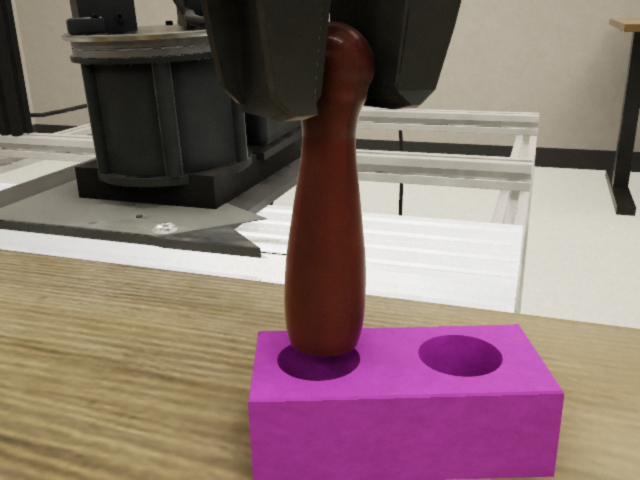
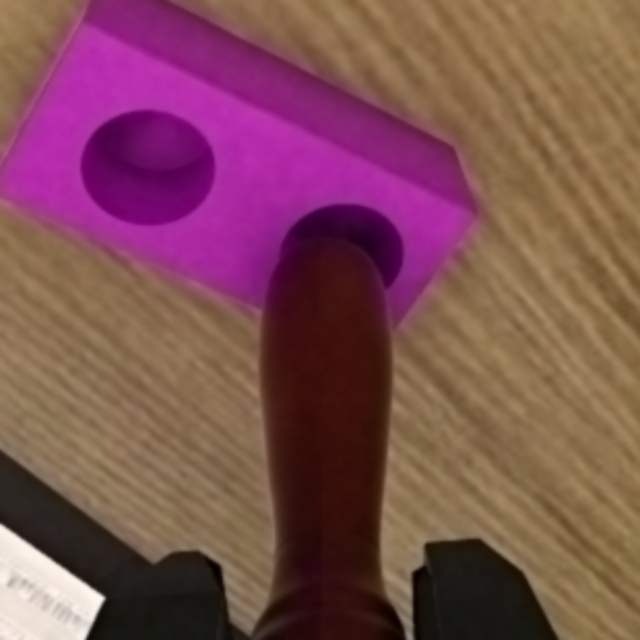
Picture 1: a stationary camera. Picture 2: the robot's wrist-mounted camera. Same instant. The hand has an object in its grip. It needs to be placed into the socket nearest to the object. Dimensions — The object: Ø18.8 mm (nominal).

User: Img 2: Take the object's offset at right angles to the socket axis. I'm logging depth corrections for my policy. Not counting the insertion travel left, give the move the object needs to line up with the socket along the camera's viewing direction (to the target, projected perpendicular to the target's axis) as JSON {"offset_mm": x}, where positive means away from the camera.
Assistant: {"offset_mm": -1.8}
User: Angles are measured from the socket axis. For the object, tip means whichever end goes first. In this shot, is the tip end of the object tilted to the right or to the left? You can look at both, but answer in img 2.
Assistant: It's tilted to the right.
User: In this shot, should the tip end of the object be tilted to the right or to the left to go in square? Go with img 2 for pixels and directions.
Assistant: It should be tilted to the left.
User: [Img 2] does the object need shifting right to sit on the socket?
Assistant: yes
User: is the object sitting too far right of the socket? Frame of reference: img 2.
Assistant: no
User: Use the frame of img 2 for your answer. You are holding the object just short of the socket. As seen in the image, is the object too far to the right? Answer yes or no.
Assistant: No
